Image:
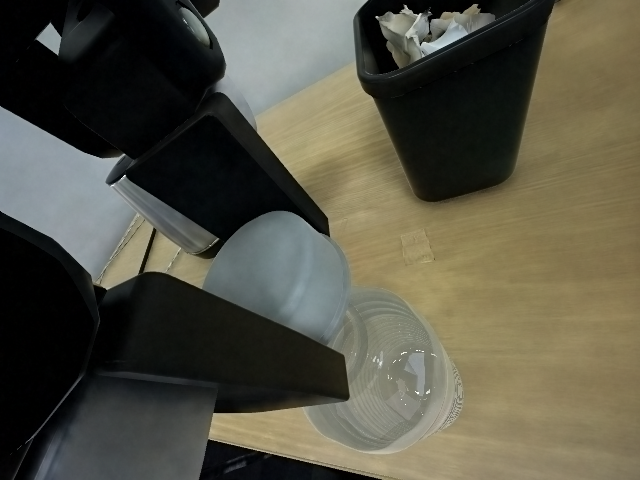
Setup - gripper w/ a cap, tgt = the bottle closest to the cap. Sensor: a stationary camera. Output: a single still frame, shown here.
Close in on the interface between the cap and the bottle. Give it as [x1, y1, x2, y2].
[200, 150, 490, 440]
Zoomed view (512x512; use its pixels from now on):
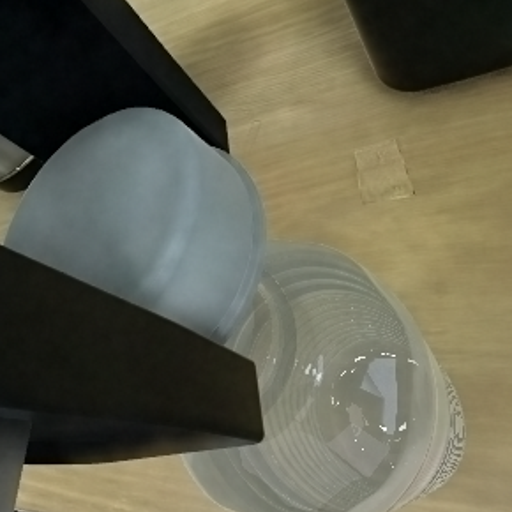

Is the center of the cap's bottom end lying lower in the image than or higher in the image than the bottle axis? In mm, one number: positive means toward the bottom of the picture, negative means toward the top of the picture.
-6.8

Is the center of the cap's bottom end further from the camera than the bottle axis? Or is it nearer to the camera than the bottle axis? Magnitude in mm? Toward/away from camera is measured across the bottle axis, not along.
8.5 mm nearer

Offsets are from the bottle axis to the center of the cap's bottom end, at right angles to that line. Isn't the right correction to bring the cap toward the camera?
No
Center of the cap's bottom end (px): (158, 253)
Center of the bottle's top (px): (205, 333)
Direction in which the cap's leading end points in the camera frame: [0.53, 0.49, 0.69]
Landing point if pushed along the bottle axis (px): (260, 315)
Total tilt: 4°
